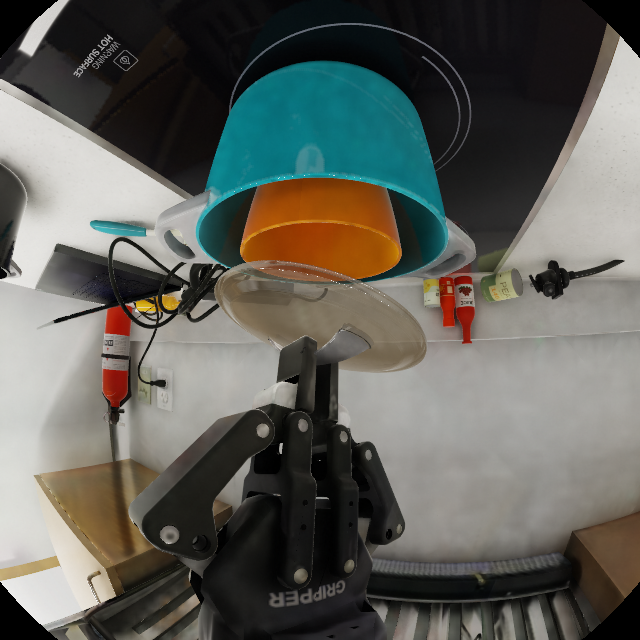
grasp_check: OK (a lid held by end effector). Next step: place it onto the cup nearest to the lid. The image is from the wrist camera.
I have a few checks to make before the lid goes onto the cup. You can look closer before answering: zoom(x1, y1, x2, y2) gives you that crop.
zoom(150, 110, 470, 430)
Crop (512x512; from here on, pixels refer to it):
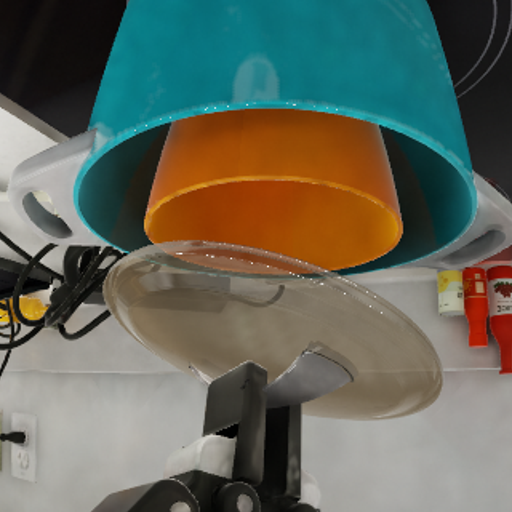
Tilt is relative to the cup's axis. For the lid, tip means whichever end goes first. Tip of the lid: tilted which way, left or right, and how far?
15° to the right
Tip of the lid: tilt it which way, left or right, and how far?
15° to the left
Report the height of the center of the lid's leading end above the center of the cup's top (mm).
30 mm
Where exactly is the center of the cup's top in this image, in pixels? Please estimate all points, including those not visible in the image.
(273, 238)
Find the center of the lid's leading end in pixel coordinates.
(269, 345)
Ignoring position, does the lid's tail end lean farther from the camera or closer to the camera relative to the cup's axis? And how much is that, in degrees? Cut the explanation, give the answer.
closer, 15°
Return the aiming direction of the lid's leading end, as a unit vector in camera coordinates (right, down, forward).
[0.28, -0.88, 0.39]
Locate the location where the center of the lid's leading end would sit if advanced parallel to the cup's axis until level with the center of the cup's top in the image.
(271, 257)
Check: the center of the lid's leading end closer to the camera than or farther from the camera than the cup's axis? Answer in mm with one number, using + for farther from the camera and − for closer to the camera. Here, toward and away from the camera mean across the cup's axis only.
18
